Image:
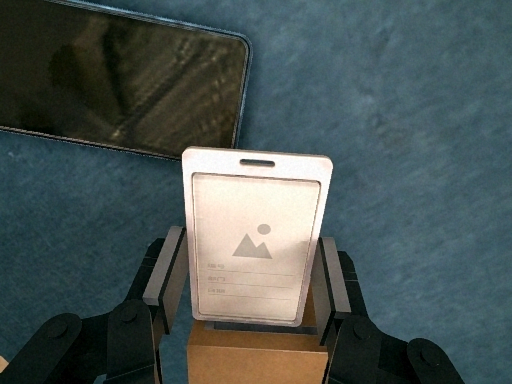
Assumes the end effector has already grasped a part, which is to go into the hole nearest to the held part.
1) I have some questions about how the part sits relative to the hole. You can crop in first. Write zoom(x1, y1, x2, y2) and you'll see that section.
zoom(110, 114, 380, 384)
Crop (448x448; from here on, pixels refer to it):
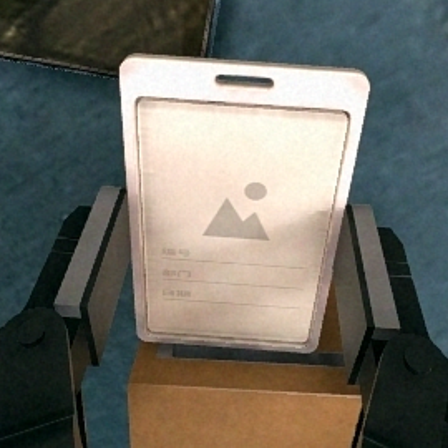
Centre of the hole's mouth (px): (263, 355)
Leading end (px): (227, 342)
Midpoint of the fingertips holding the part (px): (233, 227)
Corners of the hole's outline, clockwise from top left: (174, 344), (354, 354), (357, 367), (171, 357)
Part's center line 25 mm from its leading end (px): (230, 285)
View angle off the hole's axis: 45 degrees
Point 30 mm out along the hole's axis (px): (269, 274)
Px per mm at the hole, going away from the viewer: 2.5
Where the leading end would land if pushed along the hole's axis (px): (226, 346)
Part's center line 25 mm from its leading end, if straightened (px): (229, 275)
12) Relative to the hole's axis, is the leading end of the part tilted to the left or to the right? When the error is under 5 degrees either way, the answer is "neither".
neither
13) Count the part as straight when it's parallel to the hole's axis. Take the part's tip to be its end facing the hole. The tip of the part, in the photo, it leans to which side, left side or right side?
left
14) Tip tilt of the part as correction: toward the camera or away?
As correction, the tip should be tilted 9° toward the camera.
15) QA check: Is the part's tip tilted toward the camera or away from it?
The tip is tilted 9° away from the camera.
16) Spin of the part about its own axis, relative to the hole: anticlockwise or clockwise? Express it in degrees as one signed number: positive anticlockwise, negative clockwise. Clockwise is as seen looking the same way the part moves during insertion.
0
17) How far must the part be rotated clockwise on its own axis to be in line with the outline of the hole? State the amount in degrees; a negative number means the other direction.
0
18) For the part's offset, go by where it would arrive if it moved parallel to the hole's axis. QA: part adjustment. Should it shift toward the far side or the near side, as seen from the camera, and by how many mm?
Near side, 3 mm
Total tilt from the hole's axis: 9 degrees
